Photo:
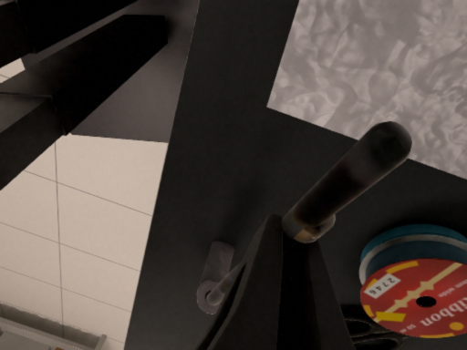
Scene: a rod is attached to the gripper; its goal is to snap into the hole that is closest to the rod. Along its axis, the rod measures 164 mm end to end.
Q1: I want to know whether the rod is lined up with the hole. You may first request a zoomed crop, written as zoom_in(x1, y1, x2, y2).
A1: zoom_in(160, 250, 260, 350)
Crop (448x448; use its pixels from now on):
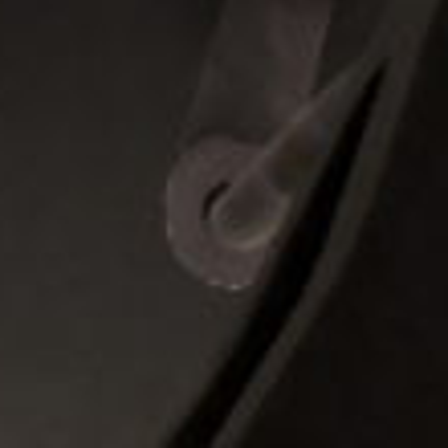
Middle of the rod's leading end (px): (236, 223)

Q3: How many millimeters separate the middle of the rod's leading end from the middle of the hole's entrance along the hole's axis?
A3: Can't tell exactly from nearly end-on: probably 7 to 30 mm. A look from the side would settle it.
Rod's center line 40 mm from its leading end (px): (306, 160)

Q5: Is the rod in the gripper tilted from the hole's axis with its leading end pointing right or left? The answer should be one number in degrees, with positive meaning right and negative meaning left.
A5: -7.9

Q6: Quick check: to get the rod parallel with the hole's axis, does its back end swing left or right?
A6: Left

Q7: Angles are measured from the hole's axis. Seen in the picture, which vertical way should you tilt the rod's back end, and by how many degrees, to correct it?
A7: Down, 13.1°

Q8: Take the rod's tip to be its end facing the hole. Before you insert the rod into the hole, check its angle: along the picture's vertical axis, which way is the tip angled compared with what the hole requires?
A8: Down

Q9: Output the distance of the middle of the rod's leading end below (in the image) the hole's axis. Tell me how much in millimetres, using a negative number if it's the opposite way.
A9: 0.5
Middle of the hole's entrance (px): (236, 213)
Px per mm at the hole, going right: 7.5
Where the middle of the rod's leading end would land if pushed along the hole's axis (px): (232, 217)
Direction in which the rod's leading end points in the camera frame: [-0.23, 0.47, 0.85]
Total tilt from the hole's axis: 15.4 degrees
